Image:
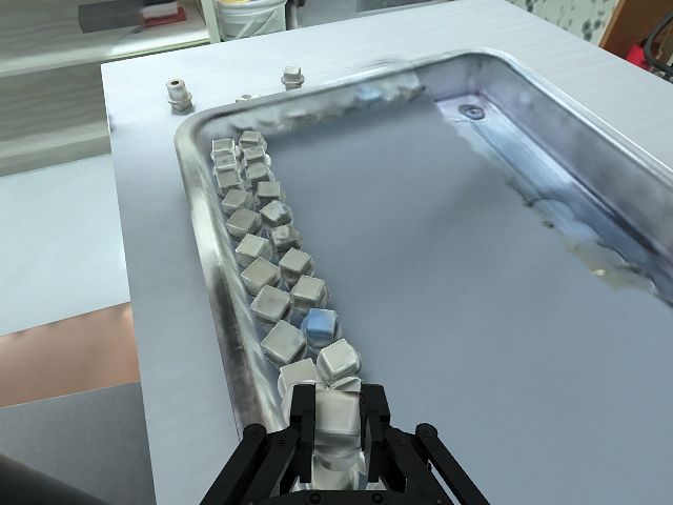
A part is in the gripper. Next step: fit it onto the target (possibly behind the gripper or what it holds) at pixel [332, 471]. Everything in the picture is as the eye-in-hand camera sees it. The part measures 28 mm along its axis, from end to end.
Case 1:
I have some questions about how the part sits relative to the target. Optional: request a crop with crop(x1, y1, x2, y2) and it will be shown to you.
crop(250, 365, 390, 505)
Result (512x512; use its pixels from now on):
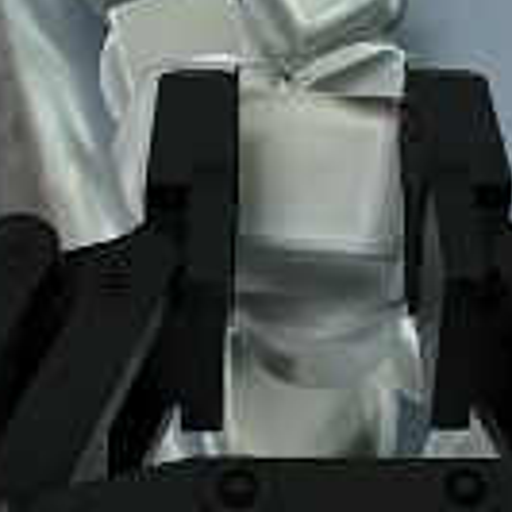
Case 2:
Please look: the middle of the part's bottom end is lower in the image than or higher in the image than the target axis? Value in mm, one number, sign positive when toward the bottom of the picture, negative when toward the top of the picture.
-2.0
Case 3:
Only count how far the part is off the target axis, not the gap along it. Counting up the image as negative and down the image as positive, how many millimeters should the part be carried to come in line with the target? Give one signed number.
+2.0 mm
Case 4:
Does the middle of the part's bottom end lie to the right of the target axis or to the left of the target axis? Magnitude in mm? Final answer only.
2.8 mm right
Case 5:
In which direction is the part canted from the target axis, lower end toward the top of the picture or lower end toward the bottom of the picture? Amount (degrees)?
15° down
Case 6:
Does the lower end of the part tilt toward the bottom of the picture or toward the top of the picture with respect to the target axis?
down
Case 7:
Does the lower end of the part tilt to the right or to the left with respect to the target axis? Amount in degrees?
0°
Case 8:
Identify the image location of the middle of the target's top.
(299, 391)
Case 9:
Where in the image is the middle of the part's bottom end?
(319, 311)
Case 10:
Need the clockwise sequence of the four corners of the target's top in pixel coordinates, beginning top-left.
(223, 325), (358, 307), (379, 459), (236, 480)
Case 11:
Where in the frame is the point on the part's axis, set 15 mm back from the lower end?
(318, 236)
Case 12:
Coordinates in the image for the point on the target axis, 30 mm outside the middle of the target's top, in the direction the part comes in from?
(295, 325)
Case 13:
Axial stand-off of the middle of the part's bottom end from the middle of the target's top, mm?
Can't tell exactly from nearly end-on: probably 24 to 47 mm. A side view would settle it.
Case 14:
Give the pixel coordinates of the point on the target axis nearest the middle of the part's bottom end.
(295, 329)
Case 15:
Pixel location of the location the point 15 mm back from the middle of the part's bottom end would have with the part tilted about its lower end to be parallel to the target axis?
(318, 271)
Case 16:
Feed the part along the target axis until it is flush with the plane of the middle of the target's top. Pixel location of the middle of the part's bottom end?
(320, 374)
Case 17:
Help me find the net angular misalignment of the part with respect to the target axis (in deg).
15
